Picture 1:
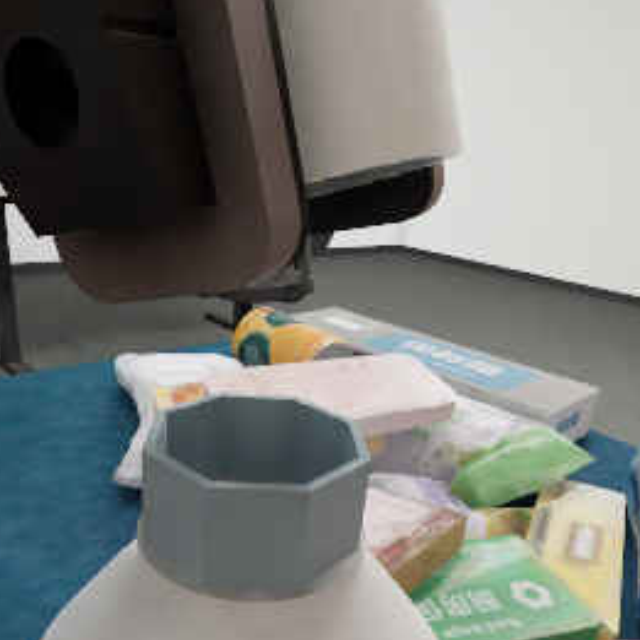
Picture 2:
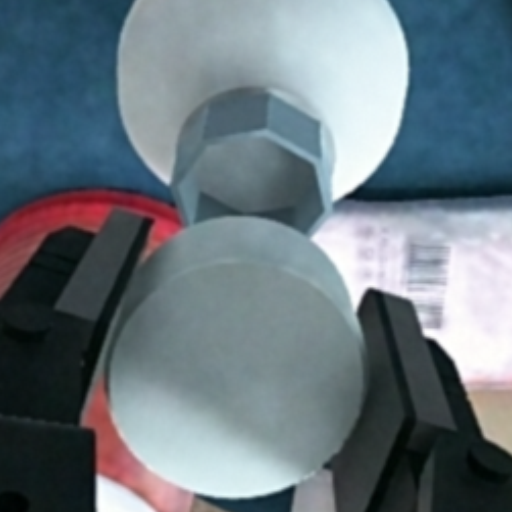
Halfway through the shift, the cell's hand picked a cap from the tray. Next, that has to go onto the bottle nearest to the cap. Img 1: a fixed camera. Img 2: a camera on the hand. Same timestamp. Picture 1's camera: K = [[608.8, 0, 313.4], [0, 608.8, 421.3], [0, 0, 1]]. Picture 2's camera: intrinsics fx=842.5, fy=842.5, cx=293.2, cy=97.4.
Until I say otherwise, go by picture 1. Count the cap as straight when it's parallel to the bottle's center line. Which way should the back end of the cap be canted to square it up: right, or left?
It should be canted right.
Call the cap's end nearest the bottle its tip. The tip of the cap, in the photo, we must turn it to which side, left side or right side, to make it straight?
left
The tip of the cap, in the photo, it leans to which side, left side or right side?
right
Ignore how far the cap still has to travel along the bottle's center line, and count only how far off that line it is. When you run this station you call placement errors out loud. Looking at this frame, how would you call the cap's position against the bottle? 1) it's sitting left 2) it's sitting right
2
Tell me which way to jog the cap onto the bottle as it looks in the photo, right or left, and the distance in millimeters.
Left, 2.7 millimeters
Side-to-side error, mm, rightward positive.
2.7 mm
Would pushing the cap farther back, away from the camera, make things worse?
No
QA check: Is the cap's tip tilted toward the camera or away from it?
The tip is tilted 7° toward the camera.
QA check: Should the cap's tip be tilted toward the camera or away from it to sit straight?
The tip should be tilted 7° away from the camera.
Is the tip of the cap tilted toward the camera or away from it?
toward
